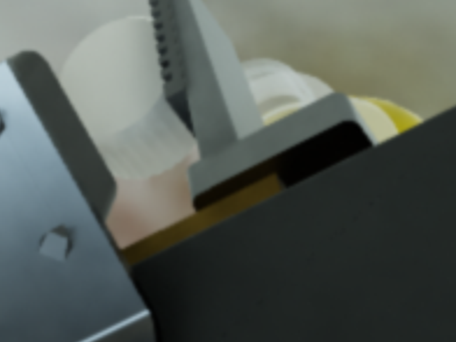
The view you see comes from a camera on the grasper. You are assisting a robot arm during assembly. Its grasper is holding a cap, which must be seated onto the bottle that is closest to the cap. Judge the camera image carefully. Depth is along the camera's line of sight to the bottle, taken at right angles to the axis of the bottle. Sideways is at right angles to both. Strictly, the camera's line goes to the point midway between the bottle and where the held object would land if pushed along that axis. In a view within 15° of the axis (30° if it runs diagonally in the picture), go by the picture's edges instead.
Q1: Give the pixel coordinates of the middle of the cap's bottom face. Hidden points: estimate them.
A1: [149, 113]
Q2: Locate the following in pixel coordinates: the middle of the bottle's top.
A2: [251, 108]
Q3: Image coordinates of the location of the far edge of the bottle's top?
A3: [220, 75]
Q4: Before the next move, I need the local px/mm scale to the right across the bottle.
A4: 4.5
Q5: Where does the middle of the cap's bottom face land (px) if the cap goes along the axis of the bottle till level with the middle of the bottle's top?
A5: [193, 159]
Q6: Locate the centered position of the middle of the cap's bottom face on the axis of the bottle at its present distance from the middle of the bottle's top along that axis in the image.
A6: [210, 59]
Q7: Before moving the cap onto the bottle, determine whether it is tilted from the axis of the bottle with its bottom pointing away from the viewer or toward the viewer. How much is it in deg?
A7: Toward, 0.6°
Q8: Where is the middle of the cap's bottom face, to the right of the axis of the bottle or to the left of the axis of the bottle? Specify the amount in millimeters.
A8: Left, 17 mm
